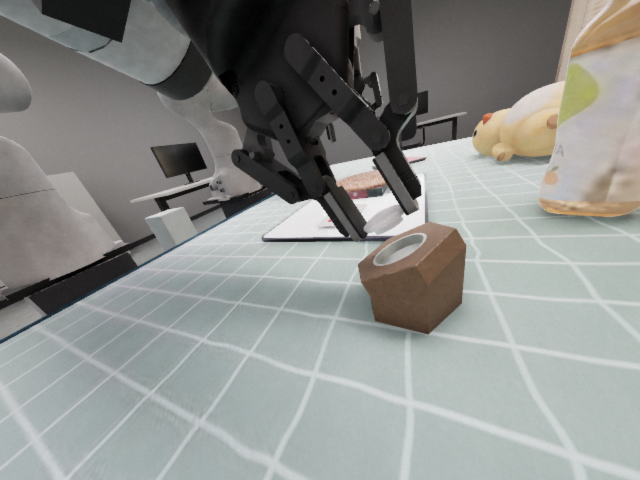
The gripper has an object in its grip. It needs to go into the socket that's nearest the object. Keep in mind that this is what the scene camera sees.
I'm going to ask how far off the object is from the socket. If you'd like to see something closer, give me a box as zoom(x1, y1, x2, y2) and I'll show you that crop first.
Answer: zoom(340, 180, 440, 280)
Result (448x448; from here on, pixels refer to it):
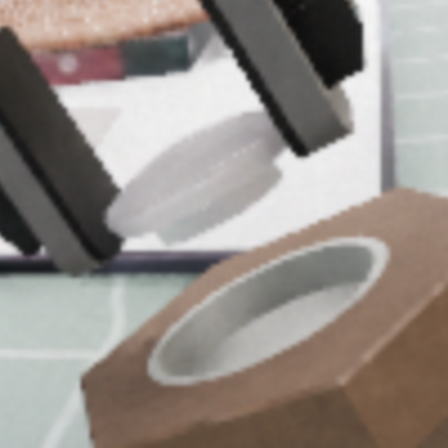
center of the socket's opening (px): [260, 308]
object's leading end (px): [221, 208]
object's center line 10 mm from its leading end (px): [184, 151]
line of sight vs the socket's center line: 71°
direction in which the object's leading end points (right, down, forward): [0.56, 0.83, 0.08]
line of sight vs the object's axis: 78°
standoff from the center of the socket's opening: 16 mm
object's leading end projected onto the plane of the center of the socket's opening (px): [278, 298]
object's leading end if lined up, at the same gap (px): [203, 219]
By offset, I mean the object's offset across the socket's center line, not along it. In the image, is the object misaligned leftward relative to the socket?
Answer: No
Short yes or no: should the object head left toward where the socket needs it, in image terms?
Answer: Yes
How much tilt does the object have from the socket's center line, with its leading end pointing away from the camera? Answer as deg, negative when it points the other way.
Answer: -1
